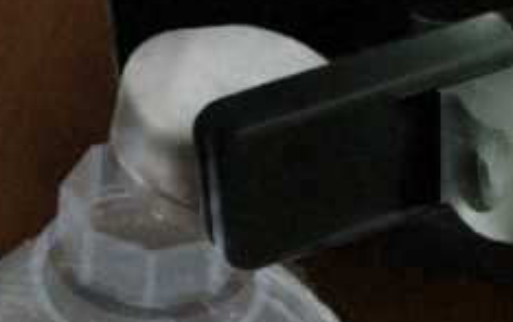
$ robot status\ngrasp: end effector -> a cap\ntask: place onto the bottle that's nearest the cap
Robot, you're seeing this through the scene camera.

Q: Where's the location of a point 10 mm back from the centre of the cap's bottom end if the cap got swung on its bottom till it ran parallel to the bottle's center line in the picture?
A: (231, 100)
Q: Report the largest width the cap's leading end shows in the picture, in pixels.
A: 236 px
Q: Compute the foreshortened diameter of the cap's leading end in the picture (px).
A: 137 px
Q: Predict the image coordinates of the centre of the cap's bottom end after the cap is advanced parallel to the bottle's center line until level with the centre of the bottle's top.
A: (223, 181)
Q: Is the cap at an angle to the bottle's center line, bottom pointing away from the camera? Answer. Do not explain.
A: No
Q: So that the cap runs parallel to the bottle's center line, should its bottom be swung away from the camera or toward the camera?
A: Away
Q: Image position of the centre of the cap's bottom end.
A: (224, 165)
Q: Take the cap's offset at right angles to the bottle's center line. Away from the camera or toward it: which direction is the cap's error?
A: Away from the camera.
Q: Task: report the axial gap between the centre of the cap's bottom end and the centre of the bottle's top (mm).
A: 2.6 mm
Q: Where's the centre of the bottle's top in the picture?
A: (155, 194)
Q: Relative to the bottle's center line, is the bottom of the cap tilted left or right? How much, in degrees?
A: Left, 4.3°
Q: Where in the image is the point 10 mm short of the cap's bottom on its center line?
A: (237, 97)
